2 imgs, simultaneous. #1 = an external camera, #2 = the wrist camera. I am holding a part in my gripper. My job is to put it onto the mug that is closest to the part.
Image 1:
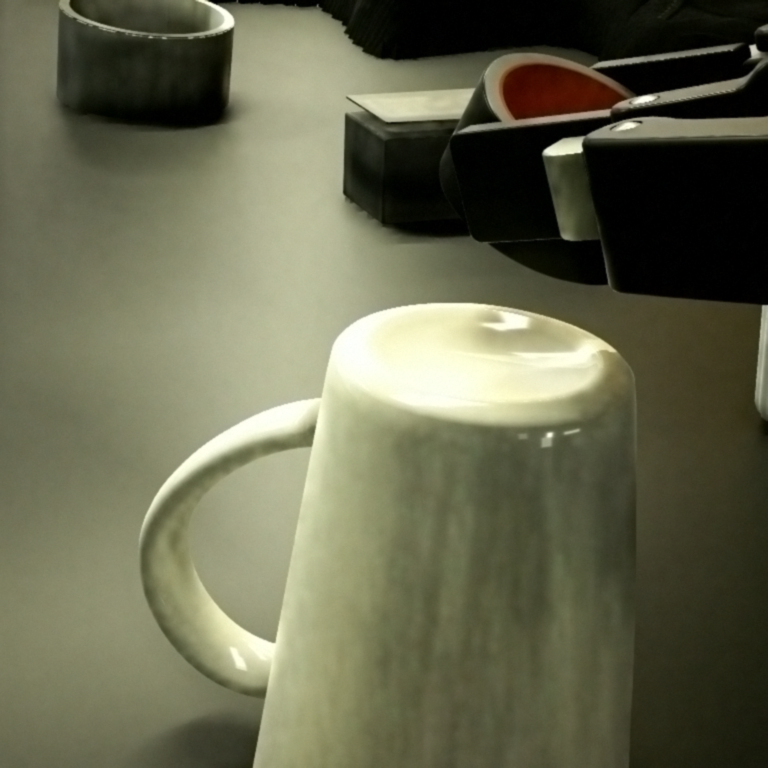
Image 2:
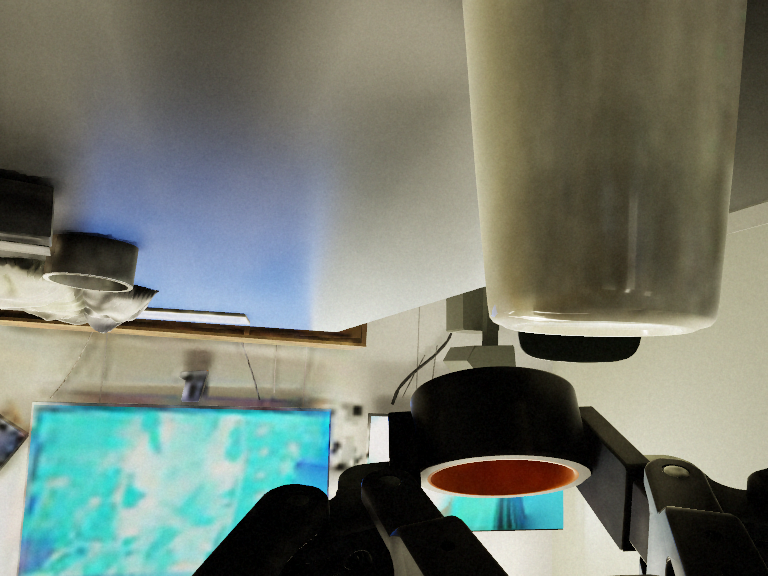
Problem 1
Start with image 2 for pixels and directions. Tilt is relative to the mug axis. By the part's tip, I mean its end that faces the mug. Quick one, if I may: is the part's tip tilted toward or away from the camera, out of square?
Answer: Away
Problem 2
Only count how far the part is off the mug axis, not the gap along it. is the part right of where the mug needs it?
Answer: no
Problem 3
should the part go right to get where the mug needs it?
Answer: yes
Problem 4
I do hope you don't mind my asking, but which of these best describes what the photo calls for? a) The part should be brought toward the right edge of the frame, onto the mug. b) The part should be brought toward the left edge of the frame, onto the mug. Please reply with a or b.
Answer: a
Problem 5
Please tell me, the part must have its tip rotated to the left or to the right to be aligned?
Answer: To the right.
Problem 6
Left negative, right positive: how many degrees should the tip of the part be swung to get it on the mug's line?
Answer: 8.3°
